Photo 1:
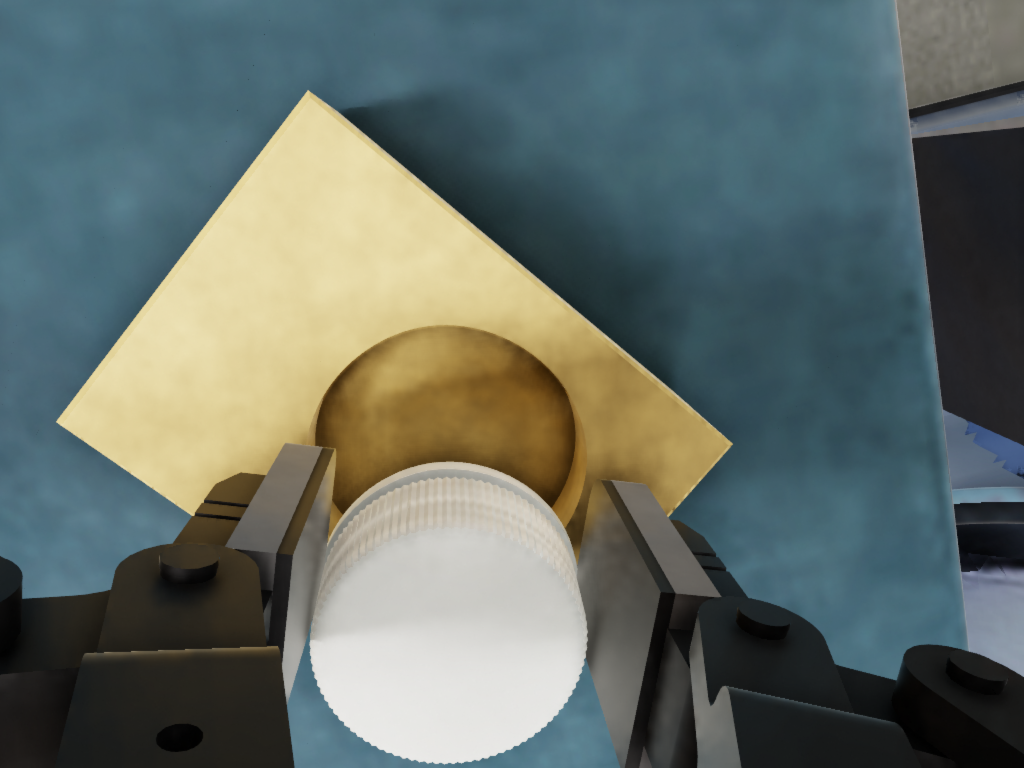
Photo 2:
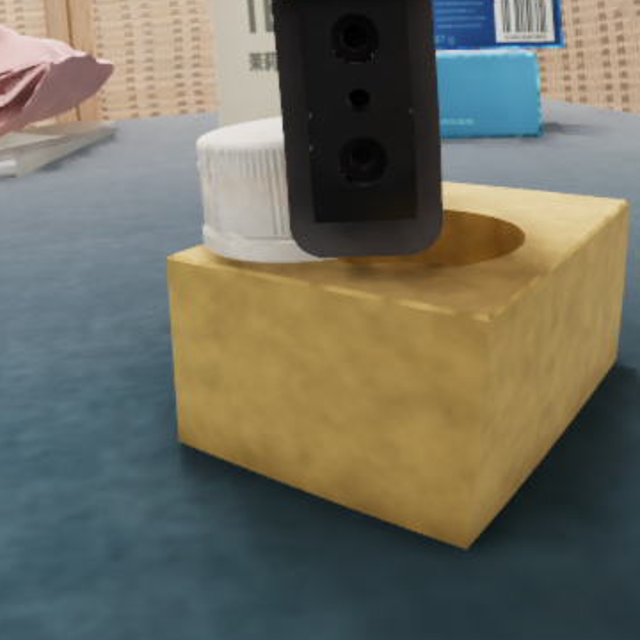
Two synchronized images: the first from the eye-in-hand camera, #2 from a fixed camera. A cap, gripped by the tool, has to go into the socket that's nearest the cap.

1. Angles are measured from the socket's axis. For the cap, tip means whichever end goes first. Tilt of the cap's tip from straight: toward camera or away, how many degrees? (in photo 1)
Toward, 4°

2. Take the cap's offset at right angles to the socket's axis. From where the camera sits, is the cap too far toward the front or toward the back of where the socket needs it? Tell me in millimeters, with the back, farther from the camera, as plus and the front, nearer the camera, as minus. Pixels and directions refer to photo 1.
+17.5 mm
